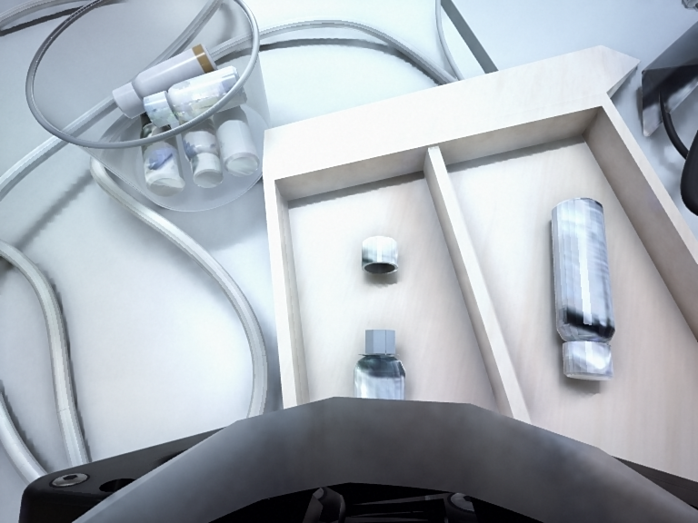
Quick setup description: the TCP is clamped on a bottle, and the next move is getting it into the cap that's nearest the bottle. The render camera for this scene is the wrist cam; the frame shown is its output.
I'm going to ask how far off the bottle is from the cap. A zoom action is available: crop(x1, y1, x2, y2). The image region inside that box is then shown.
crop(260, 190, 520, 450)
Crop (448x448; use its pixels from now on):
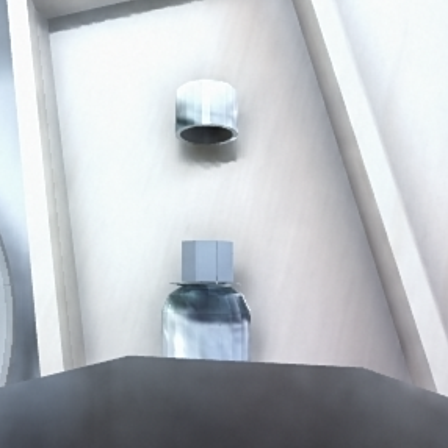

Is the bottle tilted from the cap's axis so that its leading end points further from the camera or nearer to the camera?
Nearer

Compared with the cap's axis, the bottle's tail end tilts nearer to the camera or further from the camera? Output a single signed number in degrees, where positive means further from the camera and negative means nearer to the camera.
8

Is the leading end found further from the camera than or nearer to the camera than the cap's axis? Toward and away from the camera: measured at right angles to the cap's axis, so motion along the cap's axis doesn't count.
Nearer

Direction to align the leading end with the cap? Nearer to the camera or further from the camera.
Further

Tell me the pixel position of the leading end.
(207, 241)

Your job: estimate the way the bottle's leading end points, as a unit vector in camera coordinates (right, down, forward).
[0.01, -0.97, 0.22]

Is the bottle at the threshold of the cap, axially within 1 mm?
No

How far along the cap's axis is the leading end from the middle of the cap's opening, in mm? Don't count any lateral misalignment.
31.8 mm

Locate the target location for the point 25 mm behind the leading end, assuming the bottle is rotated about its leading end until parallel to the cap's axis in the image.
(208, 346)

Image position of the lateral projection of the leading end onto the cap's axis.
(207, 248)

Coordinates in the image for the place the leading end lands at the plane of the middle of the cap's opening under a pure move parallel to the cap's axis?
(206, 123)
